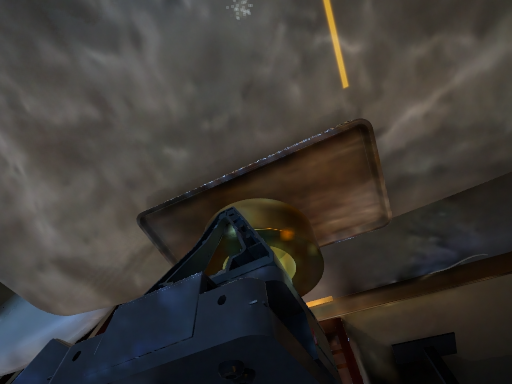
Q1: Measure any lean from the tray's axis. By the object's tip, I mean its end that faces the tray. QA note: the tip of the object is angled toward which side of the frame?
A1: Left
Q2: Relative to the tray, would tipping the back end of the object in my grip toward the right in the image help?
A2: No
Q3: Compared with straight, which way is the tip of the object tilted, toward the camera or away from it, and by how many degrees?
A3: Toward the camera, 10°
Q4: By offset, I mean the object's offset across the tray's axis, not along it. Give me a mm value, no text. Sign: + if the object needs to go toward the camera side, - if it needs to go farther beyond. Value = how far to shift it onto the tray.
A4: 4.5
